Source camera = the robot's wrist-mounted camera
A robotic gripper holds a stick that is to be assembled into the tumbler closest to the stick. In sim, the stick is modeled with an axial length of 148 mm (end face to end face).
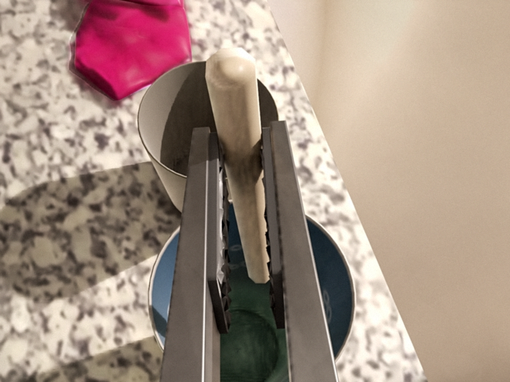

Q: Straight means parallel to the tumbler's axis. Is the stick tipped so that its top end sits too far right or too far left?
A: left
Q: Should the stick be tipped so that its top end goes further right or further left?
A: right
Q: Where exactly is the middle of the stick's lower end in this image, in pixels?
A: [260, 271]
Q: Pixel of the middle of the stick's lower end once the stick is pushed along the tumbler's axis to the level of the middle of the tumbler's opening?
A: [260, 272]
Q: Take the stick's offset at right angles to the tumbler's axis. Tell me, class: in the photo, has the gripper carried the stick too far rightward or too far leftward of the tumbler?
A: It has carried it too far rightward.
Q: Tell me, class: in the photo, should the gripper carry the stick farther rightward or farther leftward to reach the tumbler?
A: It should carry it farther leftward.
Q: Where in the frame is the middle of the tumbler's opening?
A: [253, 292]
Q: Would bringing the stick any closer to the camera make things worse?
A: No
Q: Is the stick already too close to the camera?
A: No
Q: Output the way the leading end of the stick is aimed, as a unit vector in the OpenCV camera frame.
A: [0.05, 0.41, 0.91]
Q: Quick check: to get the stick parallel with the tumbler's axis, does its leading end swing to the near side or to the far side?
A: near side
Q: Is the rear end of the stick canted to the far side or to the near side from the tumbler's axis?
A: near side
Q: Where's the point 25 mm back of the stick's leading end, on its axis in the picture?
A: [257, 254]
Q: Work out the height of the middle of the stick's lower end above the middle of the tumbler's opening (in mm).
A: 1.7
